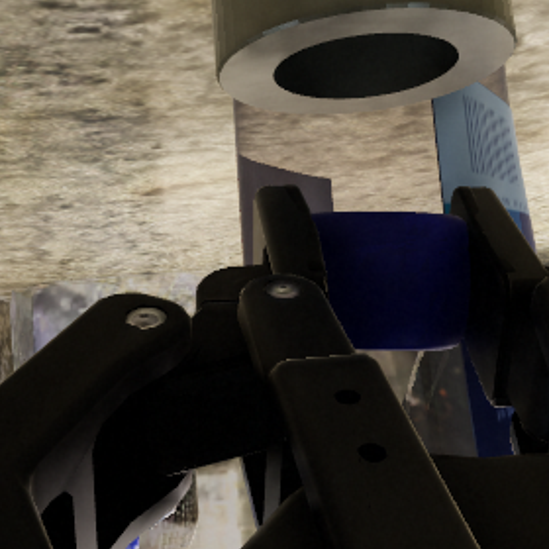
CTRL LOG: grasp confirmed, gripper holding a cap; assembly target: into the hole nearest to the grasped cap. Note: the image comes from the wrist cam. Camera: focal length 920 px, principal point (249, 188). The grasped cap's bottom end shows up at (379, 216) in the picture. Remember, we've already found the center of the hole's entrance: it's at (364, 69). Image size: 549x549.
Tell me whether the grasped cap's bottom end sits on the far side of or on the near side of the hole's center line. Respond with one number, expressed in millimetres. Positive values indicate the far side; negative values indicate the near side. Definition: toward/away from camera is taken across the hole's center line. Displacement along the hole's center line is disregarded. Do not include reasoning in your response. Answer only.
+7.3
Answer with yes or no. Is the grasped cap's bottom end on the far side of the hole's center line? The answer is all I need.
Yes
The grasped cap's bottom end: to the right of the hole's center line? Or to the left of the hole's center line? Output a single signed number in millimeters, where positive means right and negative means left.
-0.3
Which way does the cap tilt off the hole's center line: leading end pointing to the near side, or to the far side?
Near side
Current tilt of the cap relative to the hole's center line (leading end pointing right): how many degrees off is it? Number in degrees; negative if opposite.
+7
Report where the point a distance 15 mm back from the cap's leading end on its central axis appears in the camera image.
(377, 301)
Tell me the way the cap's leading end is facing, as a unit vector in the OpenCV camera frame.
[0.03, -0.99, 0.10]
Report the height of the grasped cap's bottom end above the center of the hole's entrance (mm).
24.8
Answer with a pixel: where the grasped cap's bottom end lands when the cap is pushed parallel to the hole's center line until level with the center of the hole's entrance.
(364, 82)
